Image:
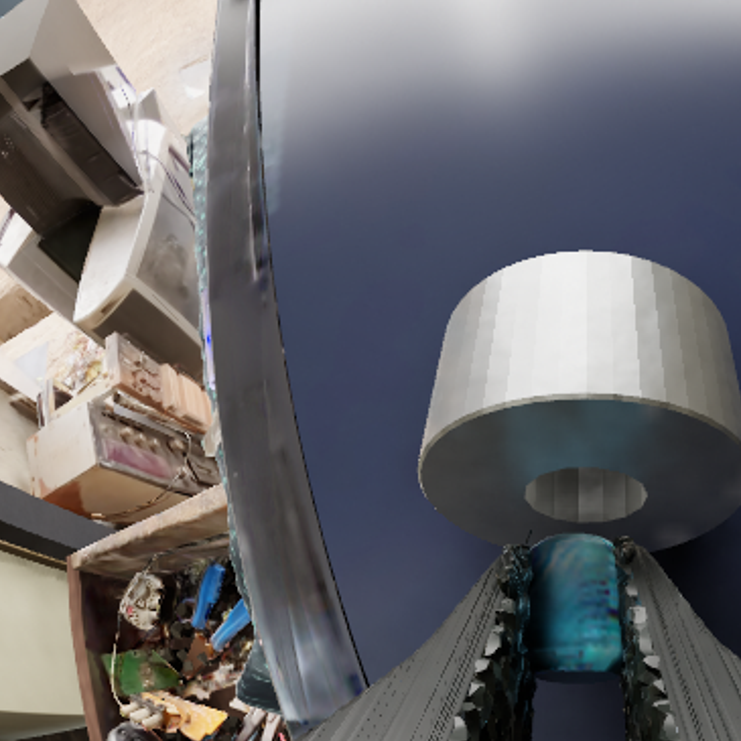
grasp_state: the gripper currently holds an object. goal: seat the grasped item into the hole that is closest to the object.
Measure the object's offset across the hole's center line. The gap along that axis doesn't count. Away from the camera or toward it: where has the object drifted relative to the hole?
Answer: Away from it
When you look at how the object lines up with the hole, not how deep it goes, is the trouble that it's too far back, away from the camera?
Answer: Yes
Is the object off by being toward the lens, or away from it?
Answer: Away from the lens, 1.9 mm.
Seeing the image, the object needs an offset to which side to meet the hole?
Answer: The right
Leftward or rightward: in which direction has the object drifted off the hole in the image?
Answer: Leftward
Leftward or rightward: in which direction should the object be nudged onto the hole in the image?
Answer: Rightward
